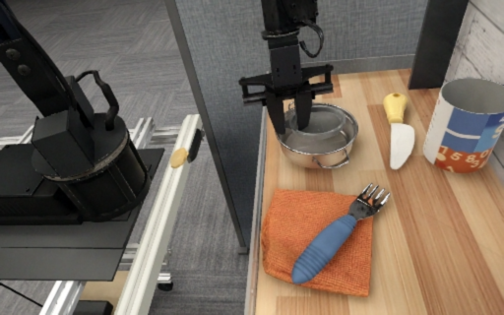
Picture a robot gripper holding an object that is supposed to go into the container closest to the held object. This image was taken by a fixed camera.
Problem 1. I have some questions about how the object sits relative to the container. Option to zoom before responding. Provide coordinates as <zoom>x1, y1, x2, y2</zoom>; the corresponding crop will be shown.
<zoom>230, 30, 410, 210</zoom>
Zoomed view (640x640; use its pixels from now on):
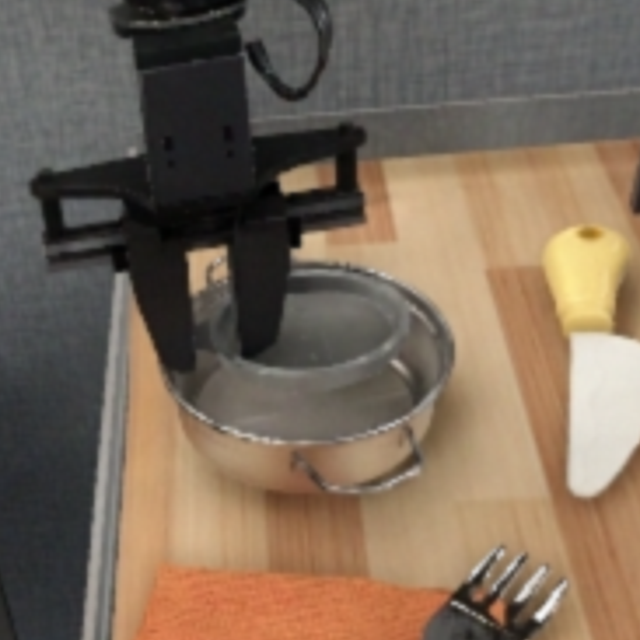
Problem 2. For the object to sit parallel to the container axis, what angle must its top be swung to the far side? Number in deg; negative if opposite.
-6
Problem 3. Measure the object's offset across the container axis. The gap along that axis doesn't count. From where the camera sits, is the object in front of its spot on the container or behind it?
in front
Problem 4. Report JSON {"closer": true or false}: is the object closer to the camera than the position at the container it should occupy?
{"closer": true}
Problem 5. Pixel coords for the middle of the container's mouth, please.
[303, 344]
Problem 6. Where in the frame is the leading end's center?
[308, 339]
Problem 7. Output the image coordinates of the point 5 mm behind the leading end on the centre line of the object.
[307, 327]
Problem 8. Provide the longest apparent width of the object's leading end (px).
188 px
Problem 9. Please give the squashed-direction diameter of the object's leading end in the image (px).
101 px
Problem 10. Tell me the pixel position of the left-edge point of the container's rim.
[164, 347]
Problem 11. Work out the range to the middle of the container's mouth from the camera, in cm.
39.9 cm
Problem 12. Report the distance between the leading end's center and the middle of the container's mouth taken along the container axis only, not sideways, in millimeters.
6.0 mm
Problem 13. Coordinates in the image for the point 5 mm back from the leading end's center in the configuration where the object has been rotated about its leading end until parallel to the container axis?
[308, 327]
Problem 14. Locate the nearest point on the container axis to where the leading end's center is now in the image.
[302, 330]
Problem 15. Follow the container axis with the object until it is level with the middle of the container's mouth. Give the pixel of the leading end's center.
[308, 354]
